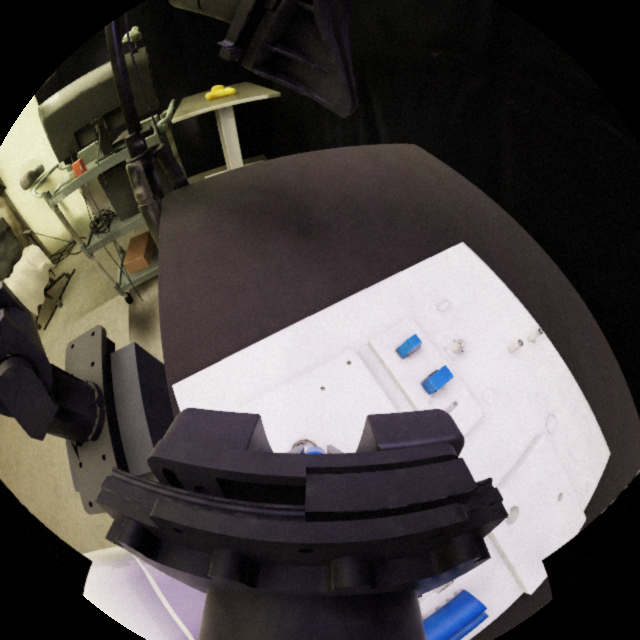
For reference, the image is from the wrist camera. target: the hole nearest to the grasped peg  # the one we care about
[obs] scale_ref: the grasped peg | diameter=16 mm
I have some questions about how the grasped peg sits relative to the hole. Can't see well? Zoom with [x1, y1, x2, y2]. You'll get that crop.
[270, 400, 370, 500]
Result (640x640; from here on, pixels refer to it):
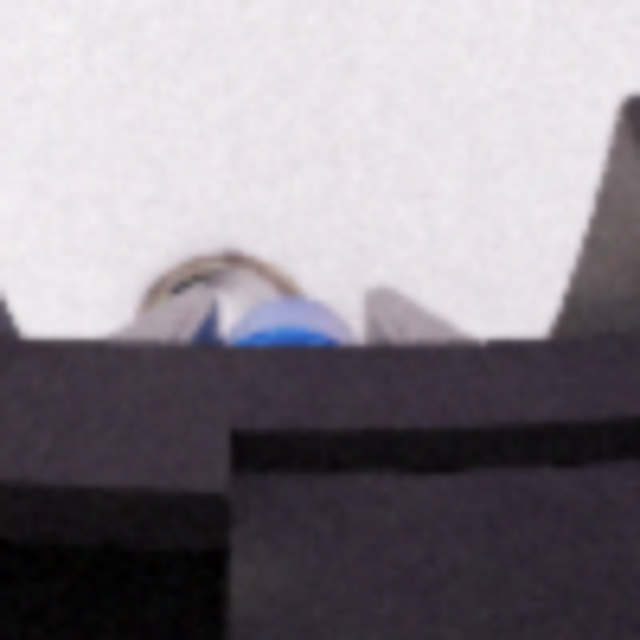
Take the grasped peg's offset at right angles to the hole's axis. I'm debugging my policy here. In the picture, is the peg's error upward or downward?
Downward
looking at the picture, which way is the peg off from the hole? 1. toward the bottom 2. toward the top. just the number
1
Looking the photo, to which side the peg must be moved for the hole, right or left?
Left
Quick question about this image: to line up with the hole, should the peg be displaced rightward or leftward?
It should be displaced leftward.
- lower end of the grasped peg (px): (291, 363)
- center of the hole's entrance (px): (224, 342)
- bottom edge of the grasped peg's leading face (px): (290, 430)
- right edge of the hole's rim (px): (302, 343)
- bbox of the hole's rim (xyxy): [146, 268, 302, 417]
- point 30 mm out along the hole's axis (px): (209, 345)
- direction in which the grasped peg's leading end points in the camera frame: [-0.01, 0.43, 0.90]
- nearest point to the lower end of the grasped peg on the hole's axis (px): (223, 342)
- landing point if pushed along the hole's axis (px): (291, 363)
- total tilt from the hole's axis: 5°
